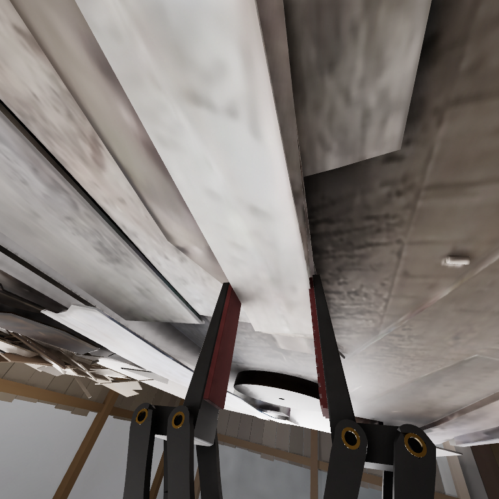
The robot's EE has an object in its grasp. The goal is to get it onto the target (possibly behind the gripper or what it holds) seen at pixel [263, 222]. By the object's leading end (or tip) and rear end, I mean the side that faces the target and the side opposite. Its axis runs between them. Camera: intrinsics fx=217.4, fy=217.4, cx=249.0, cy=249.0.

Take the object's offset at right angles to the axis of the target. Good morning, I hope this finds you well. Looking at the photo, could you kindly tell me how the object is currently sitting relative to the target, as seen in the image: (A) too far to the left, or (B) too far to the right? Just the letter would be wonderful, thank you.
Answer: A
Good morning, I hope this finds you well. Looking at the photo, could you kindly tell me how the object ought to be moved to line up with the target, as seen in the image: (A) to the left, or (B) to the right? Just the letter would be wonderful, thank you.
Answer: B
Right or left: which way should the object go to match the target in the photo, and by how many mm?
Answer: Right, 6.0 mm
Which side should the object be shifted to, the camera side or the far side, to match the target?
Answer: The far side, 10.0 mm.
